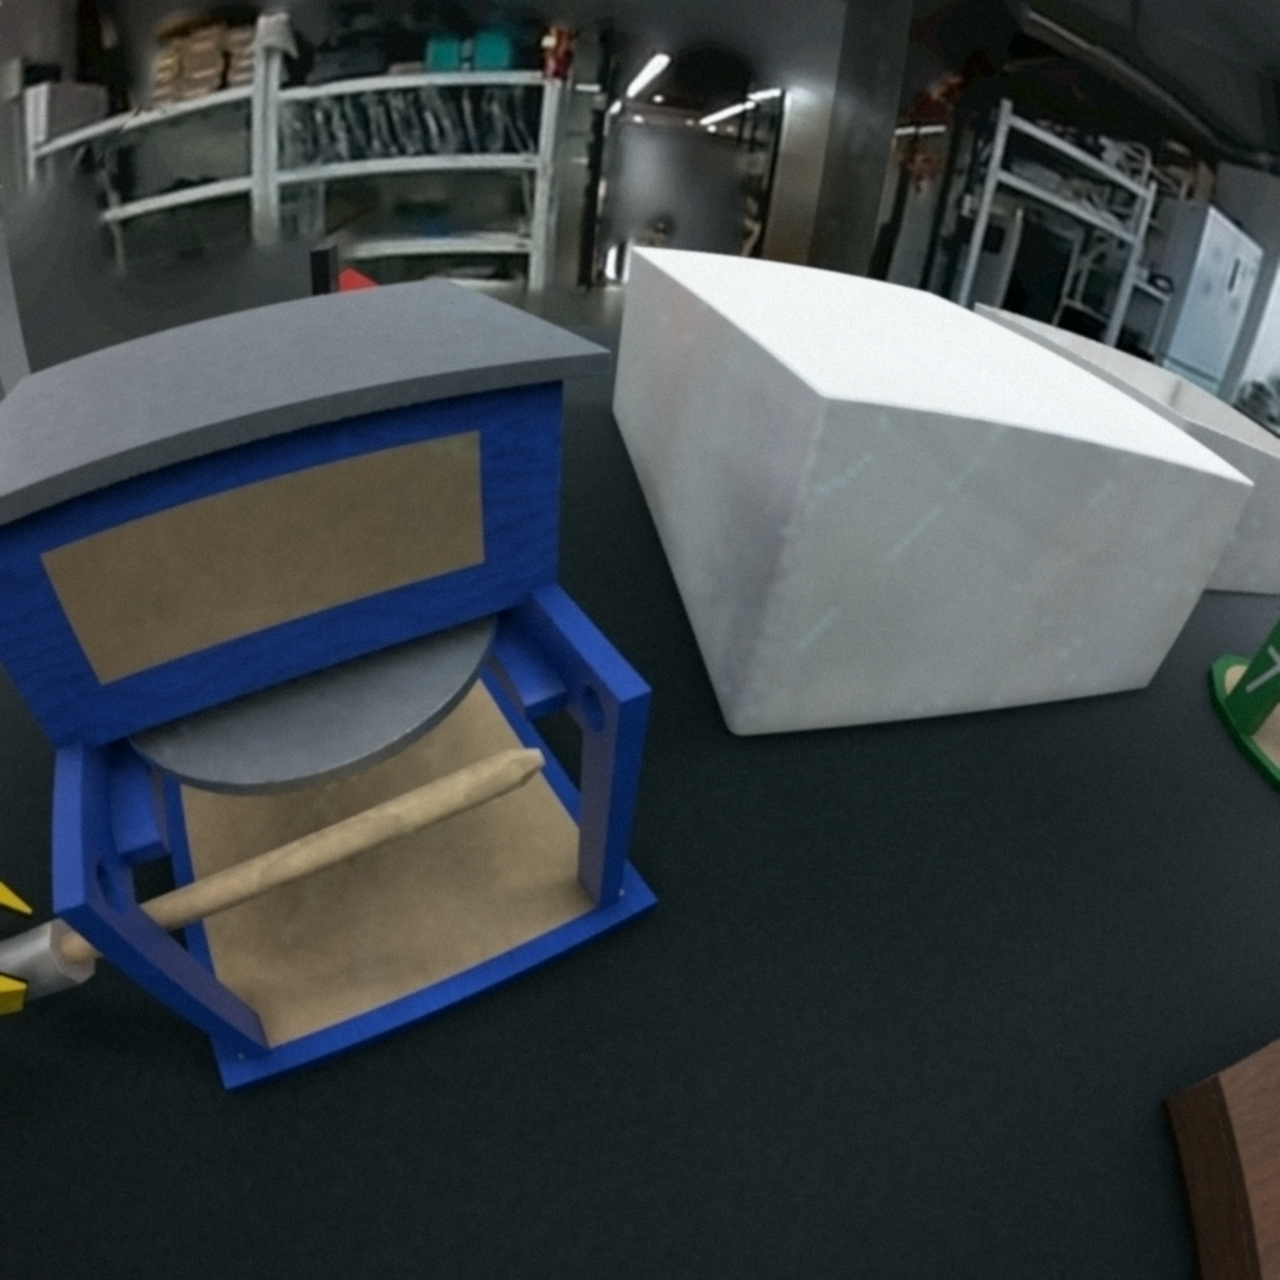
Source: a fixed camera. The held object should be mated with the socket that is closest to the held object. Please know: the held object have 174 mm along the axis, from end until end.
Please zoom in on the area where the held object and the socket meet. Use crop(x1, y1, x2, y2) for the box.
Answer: crop(400, 610, 680, 890)
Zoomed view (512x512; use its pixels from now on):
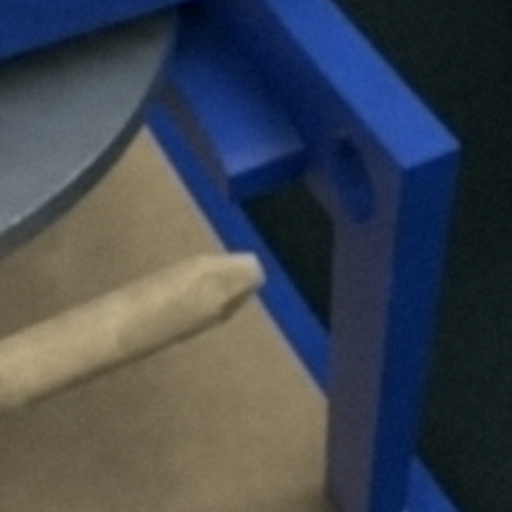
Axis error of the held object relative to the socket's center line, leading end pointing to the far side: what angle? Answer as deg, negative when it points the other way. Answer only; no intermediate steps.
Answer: -17
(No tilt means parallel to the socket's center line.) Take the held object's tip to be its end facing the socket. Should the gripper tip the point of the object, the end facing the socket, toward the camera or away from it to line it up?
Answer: Away from it
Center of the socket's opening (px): [350, 177]
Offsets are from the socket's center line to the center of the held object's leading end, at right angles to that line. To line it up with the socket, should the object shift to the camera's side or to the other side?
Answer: the other side
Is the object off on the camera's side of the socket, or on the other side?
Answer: the camera's side
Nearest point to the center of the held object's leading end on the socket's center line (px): [234, 223]
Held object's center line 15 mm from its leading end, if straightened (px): [141, 315]
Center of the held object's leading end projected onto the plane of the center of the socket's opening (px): [377, 217]
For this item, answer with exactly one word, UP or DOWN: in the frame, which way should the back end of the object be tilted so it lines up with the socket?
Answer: UP
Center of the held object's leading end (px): [260, 266]
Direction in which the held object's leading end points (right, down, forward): [0.90, -0.40, 0.19]
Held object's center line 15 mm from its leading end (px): [142, 318]
